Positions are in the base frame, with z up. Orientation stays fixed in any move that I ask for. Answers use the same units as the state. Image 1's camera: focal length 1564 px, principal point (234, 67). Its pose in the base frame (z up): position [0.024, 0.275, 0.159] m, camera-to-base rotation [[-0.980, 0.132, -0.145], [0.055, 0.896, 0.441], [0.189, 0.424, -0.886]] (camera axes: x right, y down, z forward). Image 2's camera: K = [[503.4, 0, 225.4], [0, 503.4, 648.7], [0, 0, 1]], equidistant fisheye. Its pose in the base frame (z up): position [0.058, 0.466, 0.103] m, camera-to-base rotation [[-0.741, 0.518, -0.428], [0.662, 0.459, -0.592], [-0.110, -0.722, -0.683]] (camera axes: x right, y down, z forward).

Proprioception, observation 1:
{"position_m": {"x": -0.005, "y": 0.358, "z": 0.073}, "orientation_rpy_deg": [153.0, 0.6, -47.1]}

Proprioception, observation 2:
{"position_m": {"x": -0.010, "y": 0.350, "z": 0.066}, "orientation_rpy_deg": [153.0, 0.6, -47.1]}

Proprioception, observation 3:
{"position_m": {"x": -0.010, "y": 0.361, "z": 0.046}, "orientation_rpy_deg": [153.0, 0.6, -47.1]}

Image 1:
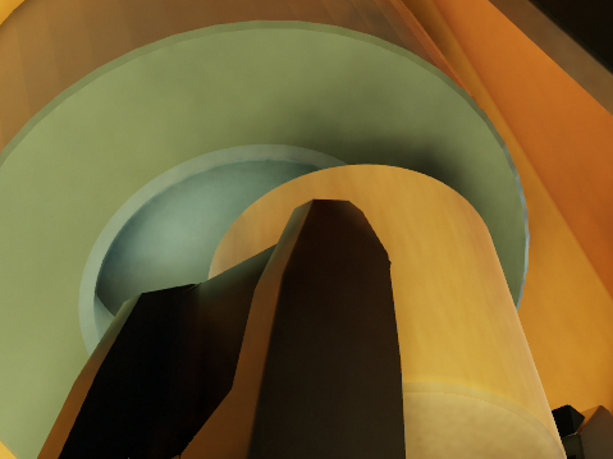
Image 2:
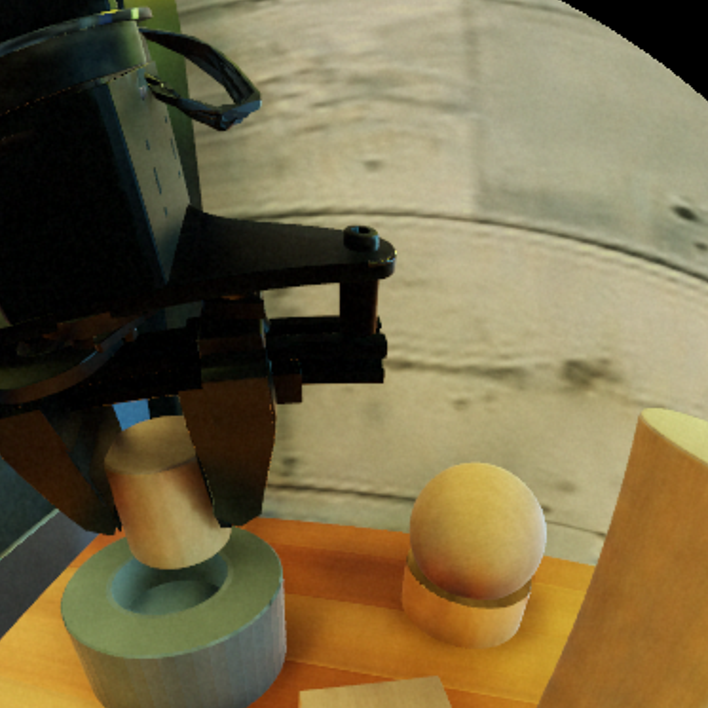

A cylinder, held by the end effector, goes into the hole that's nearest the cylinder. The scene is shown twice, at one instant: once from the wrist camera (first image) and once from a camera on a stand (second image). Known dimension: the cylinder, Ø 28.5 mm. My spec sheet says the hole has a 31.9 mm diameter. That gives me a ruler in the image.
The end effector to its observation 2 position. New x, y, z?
{"x": -0.010, "y": 0.350, "z": 0.066}
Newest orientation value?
[153.0, 0.6, -47.1]
